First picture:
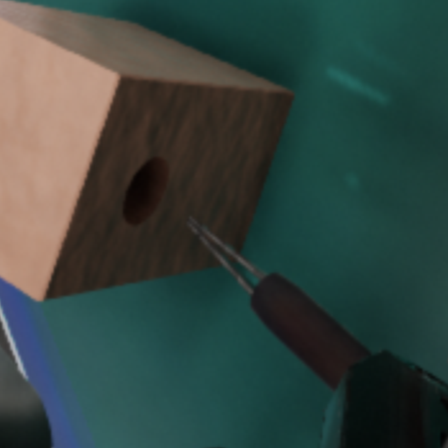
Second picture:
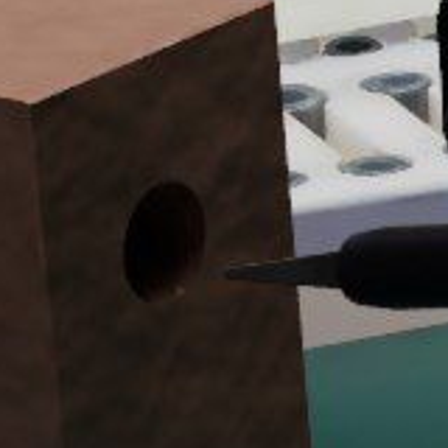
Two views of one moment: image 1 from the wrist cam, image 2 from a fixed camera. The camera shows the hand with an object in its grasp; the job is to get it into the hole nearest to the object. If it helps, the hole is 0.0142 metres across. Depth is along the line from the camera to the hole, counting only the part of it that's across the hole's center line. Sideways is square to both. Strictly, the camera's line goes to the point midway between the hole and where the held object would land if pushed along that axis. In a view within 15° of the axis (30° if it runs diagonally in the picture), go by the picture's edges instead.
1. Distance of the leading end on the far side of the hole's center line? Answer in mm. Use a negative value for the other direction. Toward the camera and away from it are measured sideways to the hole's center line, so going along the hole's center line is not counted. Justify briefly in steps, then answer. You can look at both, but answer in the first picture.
The first picture: leading end at [189, 219], hole at [146, 191]
The second picture: leading end at [228, 273], hole at [164, 242]
Let g be the gap along the axis, d the offset away from the first picture's camera, and s the offset downward in the first picture
s ≈ 0.9 mm
In the first picture it looks 9.8 mm out along the axis: 0.87 g + 0.49 d = 9.8
In the second picture it looks 2.0 mm across the axis (down is positive): 0.99 d + 0.15 s = 2.0
Solving: g = 10.2 mm, d = 1.9 mm
So: +1.9
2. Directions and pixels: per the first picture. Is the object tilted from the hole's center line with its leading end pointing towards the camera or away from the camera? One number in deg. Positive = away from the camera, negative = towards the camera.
+11
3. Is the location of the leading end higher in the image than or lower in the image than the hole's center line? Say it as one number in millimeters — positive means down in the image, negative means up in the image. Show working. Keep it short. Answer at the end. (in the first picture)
Leading end at [189, 219], hole at [146, 191]
Gap along the axis ≈ 10.2 mm
Pushed straight in, it lands at [148, 197]
Its miss has a component of 4.6 px down in the image
Scale that way ≈ 5.26 px/mm
Offset = 4.6 / 5.26 = 0.9 mm
So: +0.9
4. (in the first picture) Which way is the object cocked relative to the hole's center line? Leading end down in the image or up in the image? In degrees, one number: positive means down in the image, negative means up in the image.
-11
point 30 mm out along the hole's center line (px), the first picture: [273, 259]
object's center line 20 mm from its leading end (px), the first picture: [256, 282]
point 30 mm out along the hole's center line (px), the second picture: [375, 284]
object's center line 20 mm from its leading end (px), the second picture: [345, 269]
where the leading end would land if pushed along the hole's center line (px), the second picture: [158, 259]
